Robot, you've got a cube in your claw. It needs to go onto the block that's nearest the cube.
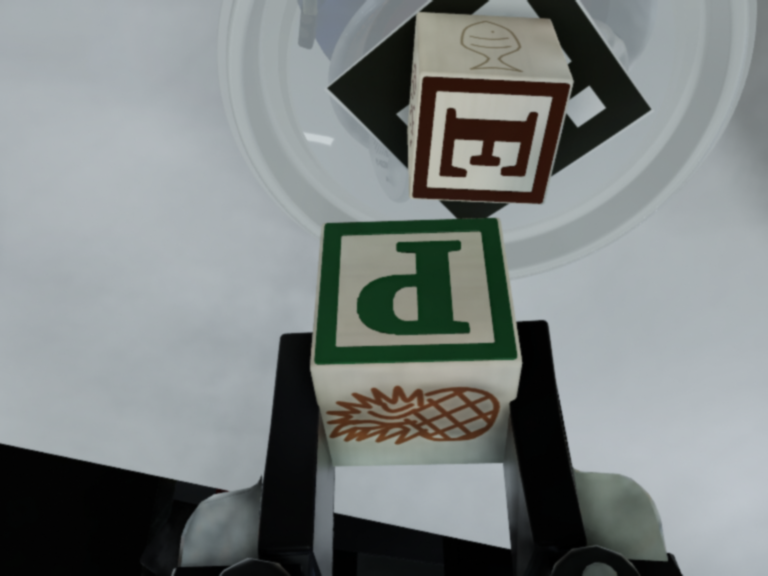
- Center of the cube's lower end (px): (411, 277)
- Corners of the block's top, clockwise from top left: (419, 73), (576, 80), (545, 207), (408, 201)
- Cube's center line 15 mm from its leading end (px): (414, 344)
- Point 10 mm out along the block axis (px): (491, 172)
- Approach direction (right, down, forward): [0.01, -0.68, 0.73]
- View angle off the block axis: 33 degrees
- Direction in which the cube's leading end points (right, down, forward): [0.00, -0.75, 0.66]
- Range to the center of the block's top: 15.4 cm
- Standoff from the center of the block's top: 31 mm
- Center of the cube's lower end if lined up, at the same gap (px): (503, 243)
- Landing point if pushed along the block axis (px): (409, 177)

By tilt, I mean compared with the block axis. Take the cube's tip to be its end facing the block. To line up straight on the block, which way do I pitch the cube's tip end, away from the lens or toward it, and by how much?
Away from the lens, 6°

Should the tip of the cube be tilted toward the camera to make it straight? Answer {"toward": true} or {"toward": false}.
{"toward": false}

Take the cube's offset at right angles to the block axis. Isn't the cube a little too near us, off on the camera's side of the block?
No

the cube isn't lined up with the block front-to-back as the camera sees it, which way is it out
back, away from the camera

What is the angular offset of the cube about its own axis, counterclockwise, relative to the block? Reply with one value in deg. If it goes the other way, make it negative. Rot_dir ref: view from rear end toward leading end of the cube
+5

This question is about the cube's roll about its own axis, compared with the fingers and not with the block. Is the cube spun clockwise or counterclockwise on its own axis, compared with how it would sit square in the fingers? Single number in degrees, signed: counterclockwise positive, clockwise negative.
-1
